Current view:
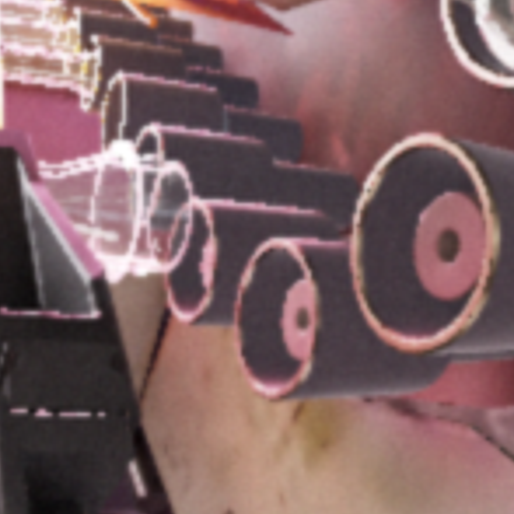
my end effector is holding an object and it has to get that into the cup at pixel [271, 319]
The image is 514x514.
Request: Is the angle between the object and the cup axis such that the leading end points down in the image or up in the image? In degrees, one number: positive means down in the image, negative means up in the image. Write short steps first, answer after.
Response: Leading end at [168, 217]
20 mm back along its center line: [82, 208]
If it were straight, that would be at [81, 209]
The difference has a component of 0.6 px up in the image
At about 4.62 px/mm, that's 0.6 / 4.62 = 0.1 mm
Its back end leans asin(0.1 / 20) = 0° that way
Answer: 0
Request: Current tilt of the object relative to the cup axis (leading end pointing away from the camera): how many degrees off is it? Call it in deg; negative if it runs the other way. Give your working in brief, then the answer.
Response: If it were straight, the object would be seen about 70° from end-on
It's seen about 67° from end-on
Its back end leans 70 - 67 = 3° toward the camera, so its leading end points away from the camera
Answer: 3
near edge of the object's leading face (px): [192, 214]
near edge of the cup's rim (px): [310, 326]
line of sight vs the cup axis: 60°
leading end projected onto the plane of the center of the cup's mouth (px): [274, 227]
